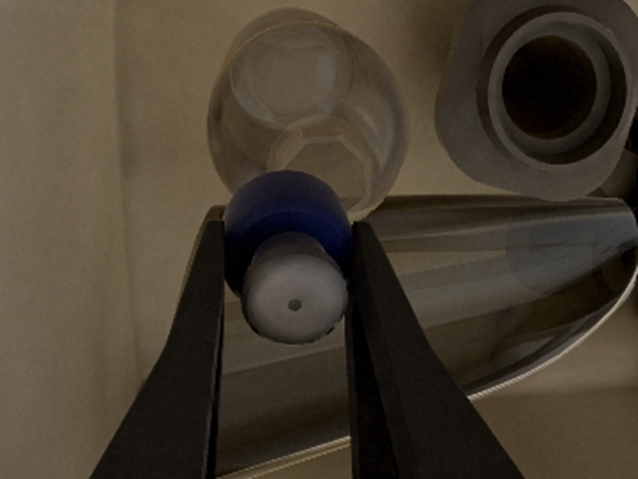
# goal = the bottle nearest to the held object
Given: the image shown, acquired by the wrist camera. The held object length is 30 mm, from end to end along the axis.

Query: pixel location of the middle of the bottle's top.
[325, 182]

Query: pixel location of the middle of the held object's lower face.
[285, 229]

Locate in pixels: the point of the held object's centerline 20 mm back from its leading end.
[291, 276]

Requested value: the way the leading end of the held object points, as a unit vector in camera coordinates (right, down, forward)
[-0.04, -0.44, 0.90]

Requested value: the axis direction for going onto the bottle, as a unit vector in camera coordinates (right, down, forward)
[-0.01, -0.36, 0.93]

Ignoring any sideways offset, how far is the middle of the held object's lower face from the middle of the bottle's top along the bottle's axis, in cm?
0.3 cm

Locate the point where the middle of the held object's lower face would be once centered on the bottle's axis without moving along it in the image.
[326, 186]

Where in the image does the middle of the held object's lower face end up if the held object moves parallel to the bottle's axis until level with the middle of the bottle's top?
[284, 224]

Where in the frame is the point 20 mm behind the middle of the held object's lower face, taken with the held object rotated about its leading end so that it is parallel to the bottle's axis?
[288, 267]

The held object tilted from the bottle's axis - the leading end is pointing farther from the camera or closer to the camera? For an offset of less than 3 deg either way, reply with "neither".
Closer

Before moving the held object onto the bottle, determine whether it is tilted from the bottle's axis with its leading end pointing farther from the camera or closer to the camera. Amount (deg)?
5 deg closer

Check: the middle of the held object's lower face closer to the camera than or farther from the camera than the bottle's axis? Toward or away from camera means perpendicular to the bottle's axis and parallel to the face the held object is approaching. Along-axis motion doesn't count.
Farther

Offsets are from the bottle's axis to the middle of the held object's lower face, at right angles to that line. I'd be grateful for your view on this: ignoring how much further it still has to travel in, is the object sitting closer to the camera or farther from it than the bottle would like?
farther
